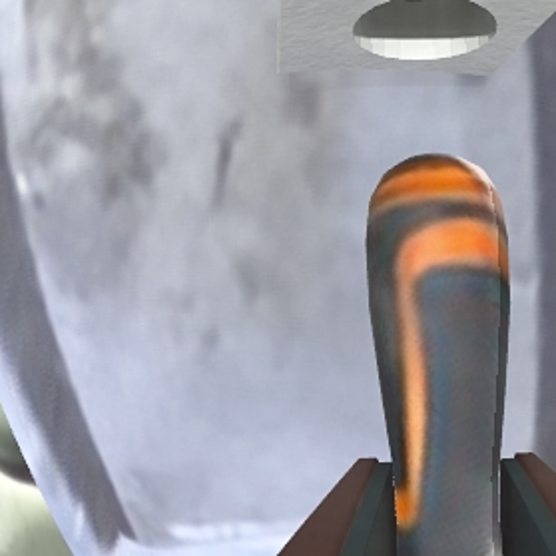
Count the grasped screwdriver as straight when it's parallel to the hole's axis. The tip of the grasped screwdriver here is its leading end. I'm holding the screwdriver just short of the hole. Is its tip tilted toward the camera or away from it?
Away from the camera.
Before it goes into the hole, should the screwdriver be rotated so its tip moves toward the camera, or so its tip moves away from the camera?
It should be rotated so its tip moves toward the camera.
